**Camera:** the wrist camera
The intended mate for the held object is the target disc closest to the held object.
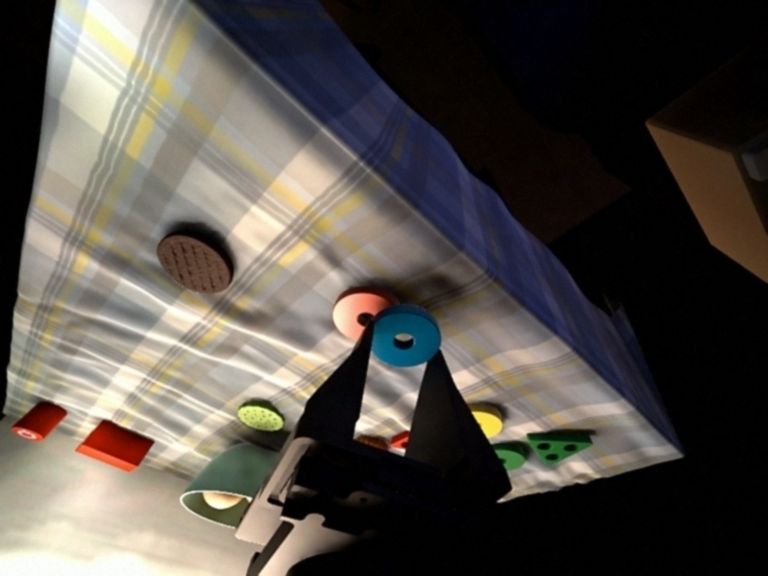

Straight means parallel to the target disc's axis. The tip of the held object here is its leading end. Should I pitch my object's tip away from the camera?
No.
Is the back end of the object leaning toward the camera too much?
Yes
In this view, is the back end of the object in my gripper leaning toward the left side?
No
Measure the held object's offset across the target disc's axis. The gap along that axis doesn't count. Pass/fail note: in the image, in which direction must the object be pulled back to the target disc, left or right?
Left
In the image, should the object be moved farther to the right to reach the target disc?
No
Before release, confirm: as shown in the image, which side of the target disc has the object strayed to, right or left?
Right
